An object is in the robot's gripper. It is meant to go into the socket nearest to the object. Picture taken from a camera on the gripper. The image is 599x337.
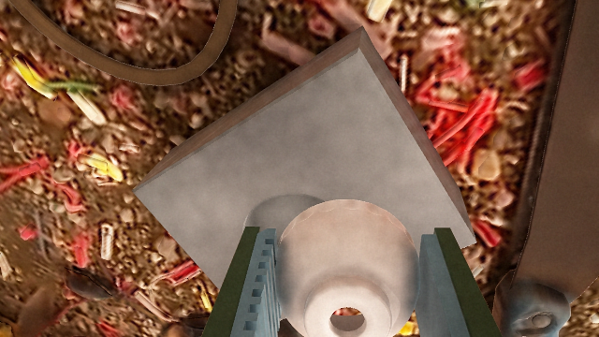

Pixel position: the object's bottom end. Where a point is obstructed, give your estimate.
(345, 262)
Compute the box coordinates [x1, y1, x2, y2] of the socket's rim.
[242, 193, 354, 286]
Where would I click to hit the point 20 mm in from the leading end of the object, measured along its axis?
(347, 314)
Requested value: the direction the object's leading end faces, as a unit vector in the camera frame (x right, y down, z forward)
[0.08, -0.34, 0.94]
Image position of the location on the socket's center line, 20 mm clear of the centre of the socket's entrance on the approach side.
(286, 284)
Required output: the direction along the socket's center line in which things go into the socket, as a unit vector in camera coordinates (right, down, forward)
[0.15, -0.45, 0.88]
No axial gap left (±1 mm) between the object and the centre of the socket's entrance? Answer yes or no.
No
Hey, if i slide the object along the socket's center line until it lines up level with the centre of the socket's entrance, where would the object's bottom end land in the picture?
(351, 204)
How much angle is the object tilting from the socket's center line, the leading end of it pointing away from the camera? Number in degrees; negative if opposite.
8
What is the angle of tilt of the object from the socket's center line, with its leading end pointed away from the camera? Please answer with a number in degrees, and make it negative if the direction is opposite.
8
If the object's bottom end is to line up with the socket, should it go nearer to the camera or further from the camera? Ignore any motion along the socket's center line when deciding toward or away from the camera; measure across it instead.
Further
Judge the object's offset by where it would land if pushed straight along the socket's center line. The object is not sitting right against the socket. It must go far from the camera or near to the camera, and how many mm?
Far from the camera, by 18.0 mm.
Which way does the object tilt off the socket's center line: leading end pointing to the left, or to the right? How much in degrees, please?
Left, 3°
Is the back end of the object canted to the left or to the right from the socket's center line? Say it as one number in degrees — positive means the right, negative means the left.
3
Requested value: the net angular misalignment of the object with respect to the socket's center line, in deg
9°
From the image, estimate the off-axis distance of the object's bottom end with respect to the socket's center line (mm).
22.9 mm
